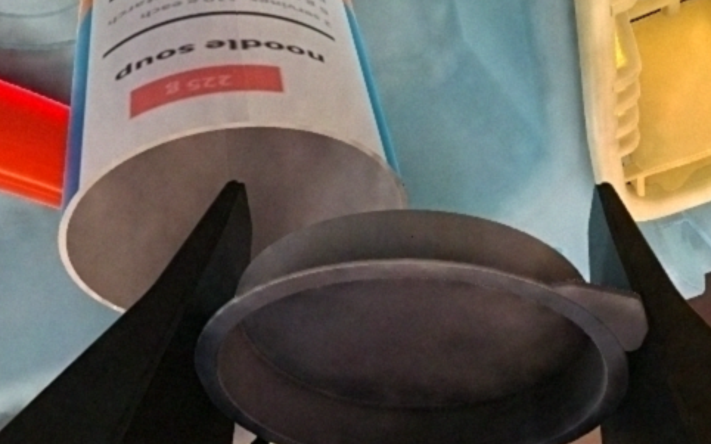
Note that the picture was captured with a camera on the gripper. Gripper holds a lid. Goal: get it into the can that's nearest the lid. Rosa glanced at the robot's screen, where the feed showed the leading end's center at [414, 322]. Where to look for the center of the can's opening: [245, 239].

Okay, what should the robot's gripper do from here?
Tilt the lid's tail end 15° right and 4° away from the camera, pivoting on its leading end. Move the lid 26 mm left and 3 mm away from the camera. Then guide it straight in.

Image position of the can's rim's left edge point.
[74, 273]

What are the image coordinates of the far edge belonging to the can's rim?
[270, 318]

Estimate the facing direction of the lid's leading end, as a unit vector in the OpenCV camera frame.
[0.02, -0.71, 0.70]

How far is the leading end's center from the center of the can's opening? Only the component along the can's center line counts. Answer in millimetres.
25 mm

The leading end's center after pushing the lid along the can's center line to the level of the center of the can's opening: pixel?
[383, 203]

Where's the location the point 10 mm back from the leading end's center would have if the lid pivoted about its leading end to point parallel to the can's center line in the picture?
[429, 378]
